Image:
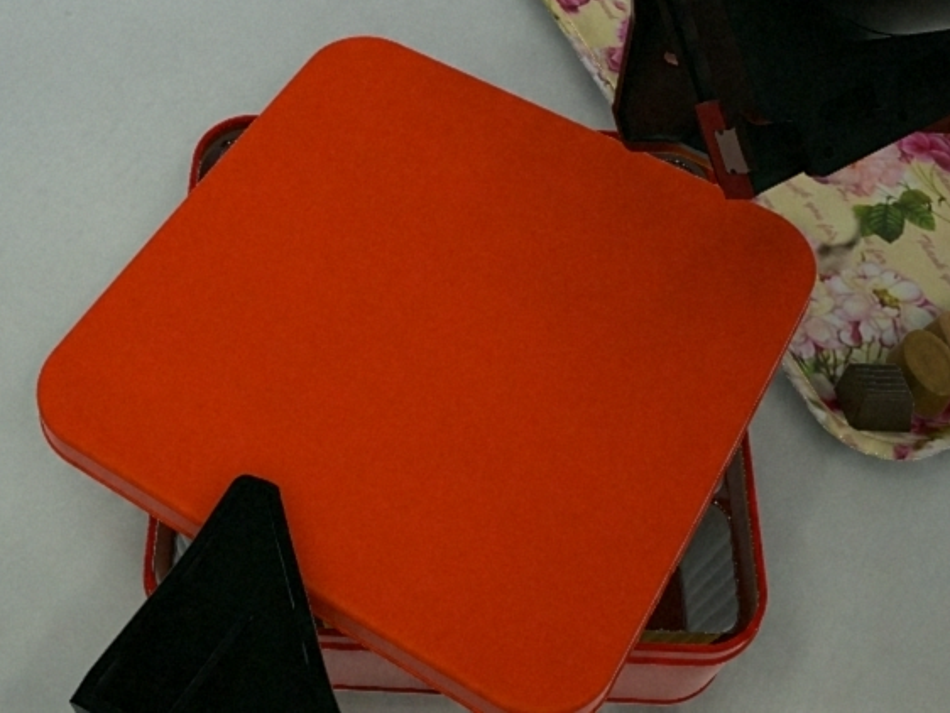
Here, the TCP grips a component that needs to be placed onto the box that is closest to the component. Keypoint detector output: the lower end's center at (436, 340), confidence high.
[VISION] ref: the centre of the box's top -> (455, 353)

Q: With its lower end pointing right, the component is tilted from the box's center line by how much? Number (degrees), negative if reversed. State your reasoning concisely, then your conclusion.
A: Lower end at (436, 340)
10 mm back along its center line: (437, 323)
If it were straight, that would be at (438, 325)
The difference has a component of 1.2 px left
At about 3.28 px/mm, that's 1.2 / 3.28 = 0.4 mm
Its rear end leans asin(0.4 / 10) = 2° that way, so its lower end points right
Answer: 2
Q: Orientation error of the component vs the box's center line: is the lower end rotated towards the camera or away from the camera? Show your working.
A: If it were straight, the component would be seen about 27° from end-on
It's seen about 32° from end-on
Its rear end leans 32 - 27 = 5° away from the camera, so its lower end points towards the camera
Answer: towards
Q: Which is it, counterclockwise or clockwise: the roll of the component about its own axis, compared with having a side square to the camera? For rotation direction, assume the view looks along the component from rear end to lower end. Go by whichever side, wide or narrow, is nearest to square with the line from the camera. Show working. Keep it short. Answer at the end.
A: Across its lower end, its midline runs from (191, 212) to (717, 486)
Square to the camera, that would run from (140, 308) to (742, 372)
So it's rolled about 25° clockwise
Answer: clockwise
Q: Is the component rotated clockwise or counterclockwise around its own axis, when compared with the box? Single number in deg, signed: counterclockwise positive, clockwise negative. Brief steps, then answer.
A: Across its lower end, its midline runs from (191, 212) to (717, 486)
Matched to the box, that would run from (136, 330) to (739, 350)
So it's rolled about 30° clockwise
Answer: -30
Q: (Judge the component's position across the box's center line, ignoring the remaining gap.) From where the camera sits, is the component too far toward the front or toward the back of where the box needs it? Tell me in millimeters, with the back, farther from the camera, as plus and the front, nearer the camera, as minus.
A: -3.0 mm
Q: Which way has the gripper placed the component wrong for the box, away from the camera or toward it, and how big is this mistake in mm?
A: Toward the camera, 3.0 mm.
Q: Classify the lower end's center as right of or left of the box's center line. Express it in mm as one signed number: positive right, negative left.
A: -6.7
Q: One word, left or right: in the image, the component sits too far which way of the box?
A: left
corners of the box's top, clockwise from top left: (197, 110), (713, 133), (777, 657), (135, 626)
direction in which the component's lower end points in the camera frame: [0.00, 0.60, 0.80]
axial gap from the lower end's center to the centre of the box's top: 12.4 mm
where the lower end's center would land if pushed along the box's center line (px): (433, 358)
